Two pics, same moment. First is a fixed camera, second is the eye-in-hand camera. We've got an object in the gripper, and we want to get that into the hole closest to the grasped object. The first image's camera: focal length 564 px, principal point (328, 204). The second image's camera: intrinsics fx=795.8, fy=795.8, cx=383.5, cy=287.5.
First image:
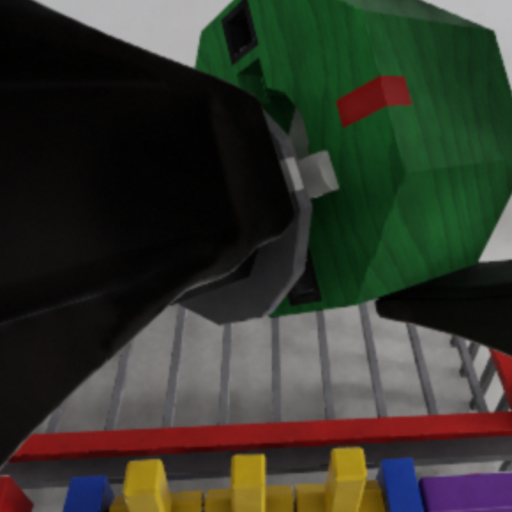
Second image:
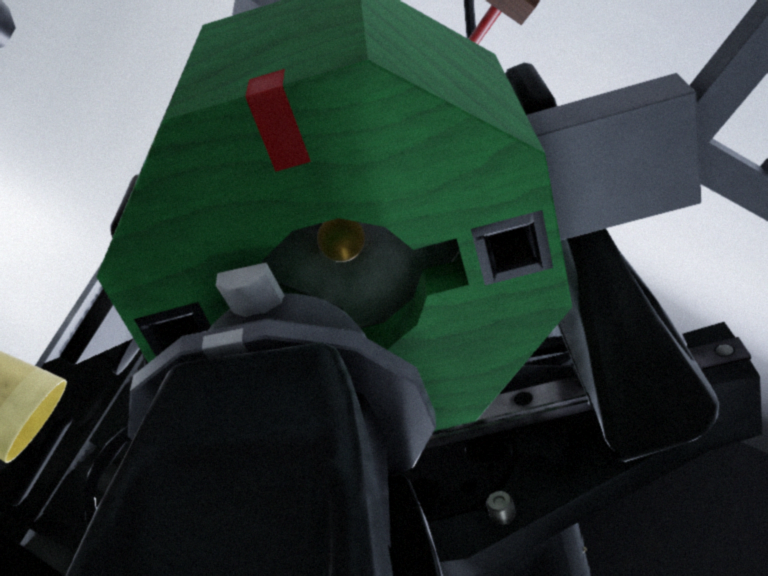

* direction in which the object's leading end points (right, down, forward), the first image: [0.57, -0.15, 0.81]

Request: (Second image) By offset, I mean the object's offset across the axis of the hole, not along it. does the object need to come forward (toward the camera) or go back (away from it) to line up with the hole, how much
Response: forward, 5.2 mm

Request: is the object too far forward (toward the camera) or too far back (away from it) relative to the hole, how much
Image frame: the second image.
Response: too far back, 5.2 mm
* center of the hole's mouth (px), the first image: (269, 151)
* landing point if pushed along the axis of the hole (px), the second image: (289, 319)
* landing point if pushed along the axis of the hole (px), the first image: (286, 193)
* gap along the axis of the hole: 4.8 mm

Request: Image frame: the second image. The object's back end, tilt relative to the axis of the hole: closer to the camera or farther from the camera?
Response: farther

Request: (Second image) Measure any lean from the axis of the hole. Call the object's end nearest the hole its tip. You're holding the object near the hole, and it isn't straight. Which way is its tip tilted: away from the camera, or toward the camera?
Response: toward
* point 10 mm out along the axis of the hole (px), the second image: (344, 335)
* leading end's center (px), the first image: (267, 195)
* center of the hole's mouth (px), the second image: (343, 293)

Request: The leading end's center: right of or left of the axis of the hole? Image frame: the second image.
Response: left

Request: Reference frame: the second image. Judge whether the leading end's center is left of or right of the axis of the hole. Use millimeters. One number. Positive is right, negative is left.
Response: -8.0
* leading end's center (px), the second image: (288, 339)
